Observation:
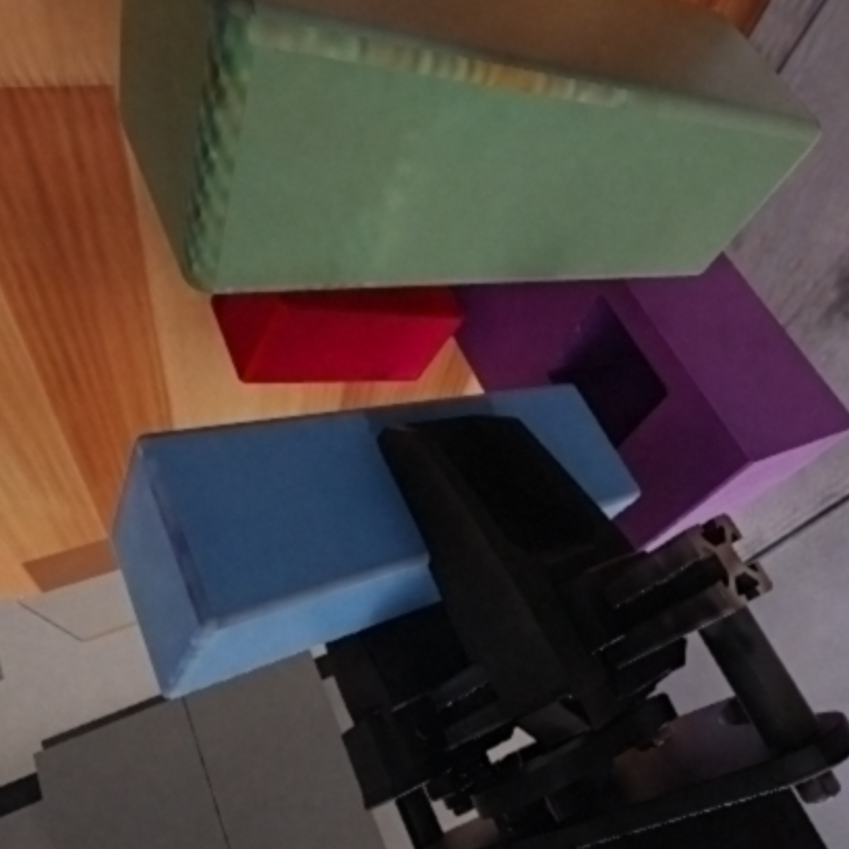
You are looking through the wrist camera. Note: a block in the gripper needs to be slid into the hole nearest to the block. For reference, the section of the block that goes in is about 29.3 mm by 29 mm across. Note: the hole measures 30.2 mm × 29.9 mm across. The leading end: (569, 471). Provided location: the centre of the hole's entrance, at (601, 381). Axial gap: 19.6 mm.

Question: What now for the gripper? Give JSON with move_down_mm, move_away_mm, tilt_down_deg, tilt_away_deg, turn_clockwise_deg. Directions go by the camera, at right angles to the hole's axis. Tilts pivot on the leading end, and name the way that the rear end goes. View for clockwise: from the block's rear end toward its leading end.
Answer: {"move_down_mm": -18.5, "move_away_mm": 4.1, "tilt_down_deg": 2, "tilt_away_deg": 9, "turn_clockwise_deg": -1}
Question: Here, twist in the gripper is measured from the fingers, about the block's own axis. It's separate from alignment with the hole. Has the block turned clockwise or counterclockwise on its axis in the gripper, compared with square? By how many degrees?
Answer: counterclockwise, 1.7 degrees
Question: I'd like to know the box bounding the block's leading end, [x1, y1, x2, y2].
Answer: [505, 379, 646, 557]
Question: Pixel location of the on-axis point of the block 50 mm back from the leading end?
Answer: (382, 517)
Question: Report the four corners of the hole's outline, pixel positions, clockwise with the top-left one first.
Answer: (601, 292), (669, 393), (601, 464), (545, 372)
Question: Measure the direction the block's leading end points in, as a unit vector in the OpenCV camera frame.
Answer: [0.74, -0.15, 0.66]
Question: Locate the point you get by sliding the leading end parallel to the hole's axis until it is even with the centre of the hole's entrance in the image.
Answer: (631, 453)
